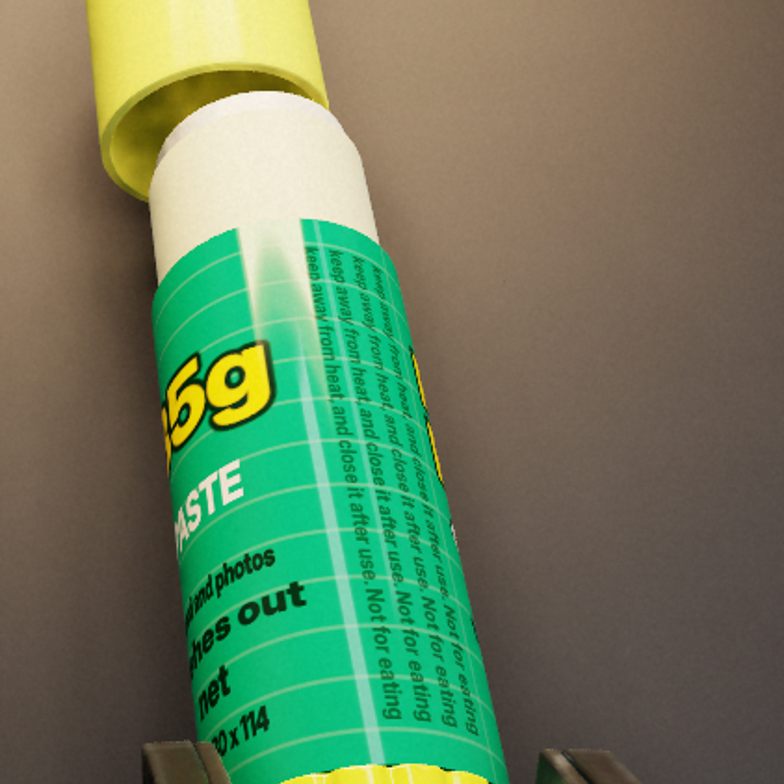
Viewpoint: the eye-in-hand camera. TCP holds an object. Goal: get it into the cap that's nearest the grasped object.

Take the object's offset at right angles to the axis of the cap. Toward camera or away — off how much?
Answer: 1.8 mm toward the camera.

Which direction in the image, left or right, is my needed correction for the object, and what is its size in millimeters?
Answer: Left, 4.1 mm

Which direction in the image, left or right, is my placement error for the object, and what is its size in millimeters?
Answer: Right, 4.1 mm

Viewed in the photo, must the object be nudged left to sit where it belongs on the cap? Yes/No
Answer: Yes

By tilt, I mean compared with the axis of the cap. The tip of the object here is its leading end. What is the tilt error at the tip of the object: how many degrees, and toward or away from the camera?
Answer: 9° away from the camera

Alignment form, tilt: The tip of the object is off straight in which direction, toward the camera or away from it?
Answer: The tip is off straight by 9° away from the camera.

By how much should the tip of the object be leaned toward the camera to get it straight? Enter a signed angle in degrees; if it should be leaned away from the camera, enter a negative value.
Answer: 9°
